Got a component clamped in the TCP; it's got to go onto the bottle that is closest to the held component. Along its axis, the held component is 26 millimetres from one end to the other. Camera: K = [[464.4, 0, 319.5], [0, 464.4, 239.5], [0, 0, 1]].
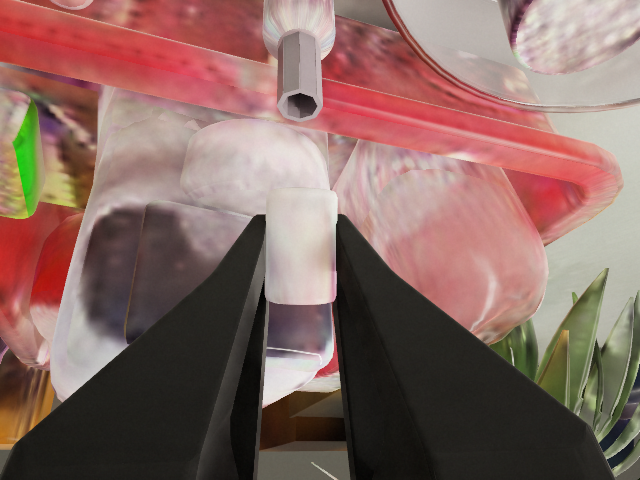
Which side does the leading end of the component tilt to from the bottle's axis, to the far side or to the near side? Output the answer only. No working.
near side
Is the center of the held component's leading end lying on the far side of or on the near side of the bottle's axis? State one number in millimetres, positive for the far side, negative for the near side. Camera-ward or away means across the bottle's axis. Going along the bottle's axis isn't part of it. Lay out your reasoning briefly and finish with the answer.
Leading end at [302, 191], bottle at [299, 106]
Gap along the axis ≈ 31.9 mm
Pushed straight on, it lands at [300, 92]
Its miss has a component of 13.6 px to the near side
Scale that way ≈ 2.7 px/mm
Offset = 13.6 / 2.7 = 5.0 mm
Final answer: -5.0
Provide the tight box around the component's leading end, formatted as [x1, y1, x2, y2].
[266, 186, 337, 195]
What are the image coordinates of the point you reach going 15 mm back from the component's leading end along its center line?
[301, 254]
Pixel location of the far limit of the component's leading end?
[302, 195]
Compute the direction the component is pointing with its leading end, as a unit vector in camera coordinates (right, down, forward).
[0.01, -1.00, 0.03]
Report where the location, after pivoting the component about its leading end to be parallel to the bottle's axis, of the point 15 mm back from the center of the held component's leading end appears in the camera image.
[302, 247]
